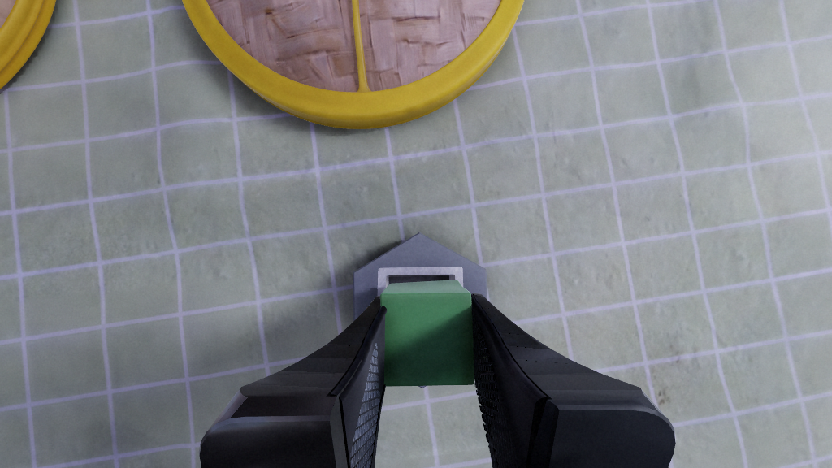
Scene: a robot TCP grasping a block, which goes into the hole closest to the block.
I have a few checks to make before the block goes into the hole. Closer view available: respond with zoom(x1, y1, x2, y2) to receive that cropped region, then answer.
zoom(340, 220, 490, 370)
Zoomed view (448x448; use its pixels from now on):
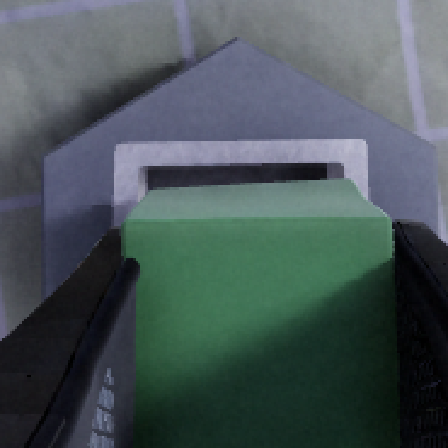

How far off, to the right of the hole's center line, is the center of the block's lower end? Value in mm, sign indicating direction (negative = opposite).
2

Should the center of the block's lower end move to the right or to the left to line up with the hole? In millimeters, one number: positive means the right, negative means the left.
-2

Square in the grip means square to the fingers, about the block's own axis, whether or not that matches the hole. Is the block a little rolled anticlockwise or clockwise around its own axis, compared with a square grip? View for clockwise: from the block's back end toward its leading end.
Anticlockwise

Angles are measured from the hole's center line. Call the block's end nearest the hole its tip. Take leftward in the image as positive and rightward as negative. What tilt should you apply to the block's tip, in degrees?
2°

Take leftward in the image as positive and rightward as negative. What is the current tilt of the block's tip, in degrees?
-2°

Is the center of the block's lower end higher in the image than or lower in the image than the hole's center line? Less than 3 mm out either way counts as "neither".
neither

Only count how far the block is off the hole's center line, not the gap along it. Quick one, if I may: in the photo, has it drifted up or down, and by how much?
Down, 1 mm

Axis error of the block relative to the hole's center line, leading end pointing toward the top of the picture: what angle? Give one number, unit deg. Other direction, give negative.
0

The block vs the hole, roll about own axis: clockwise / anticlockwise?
Anticlockwise
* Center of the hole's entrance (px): (242, 267)
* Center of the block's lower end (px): (254, 285)
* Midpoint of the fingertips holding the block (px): (257, 278)
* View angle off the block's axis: 14 deg
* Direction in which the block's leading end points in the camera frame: [0.01, 0.05, 1.00]
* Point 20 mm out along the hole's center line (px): (248, 298)
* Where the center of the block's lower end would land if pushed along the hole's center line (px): (252, 276)
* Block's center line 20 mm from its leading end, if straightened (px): (262, 321)
